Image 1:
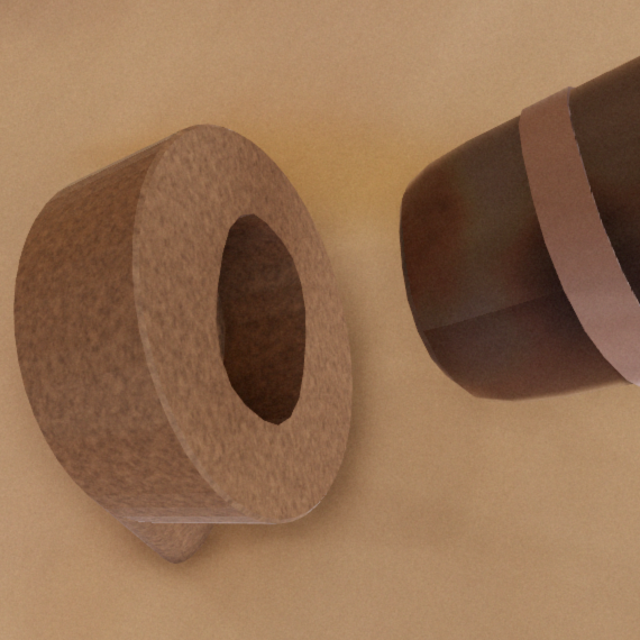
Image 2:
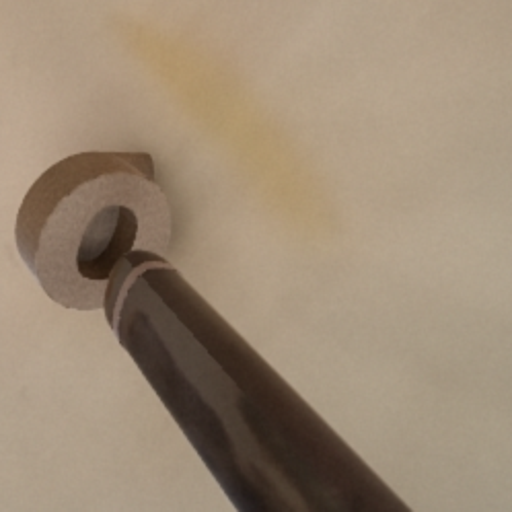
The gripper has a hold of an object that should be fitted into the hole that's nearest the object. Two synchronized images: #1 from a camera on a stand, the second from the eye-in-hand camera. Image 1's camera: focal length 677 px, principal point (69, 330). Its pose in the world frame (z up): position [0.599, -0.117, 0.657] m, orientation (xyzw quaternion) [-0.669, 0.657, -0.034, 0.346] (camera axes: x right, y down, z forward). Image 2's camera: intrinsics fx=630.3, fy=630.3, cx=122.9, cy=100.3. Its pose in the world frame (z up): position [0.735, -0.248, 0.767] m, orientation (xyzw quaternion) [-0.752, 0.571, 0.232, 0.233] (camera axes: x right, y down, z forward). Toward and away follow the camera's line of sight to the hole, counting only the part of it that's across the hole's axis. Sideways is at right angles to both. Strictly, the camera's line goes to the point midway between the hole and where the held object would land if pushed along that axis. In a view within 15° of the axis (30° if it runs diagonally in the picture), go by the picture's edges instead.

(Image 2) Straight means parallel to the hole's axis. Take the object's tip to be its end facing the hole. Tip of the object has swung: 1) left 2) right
2
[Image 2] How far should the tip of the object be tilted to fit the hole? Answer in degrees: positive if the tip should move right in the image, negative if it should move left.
-2°
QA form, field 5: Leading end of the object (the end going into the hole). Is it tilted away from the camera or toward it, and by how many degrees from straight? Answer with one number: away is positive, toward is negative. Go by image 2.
9°
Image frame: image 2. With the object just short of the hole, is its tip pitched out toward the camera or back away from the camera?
Back away from the camera
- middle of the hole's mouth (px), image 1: (265, 315)
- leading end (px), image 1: (442, 288)
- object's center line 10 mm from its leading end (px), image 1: (532, 256)
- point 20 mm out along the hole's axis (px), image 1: (400, 285)
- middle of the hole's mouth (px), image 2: (107, 243)
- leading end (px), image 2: (131, 285)
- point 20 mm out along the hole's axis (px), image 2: (132, 268)
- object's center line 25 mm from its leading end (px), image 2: (160, 319)
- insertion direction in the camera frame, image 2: [-0.48, -0.28, 0.83]
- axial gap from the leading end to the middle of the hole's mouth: 25.9 mm
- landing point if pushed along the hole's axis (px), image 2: (99, 251)
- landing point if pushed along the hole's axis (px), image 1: (254, 328)
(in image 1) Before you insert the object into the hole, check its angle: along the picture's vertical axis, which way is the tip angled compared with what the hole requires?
Down
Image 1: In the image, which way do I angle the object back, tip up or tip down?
Tip up
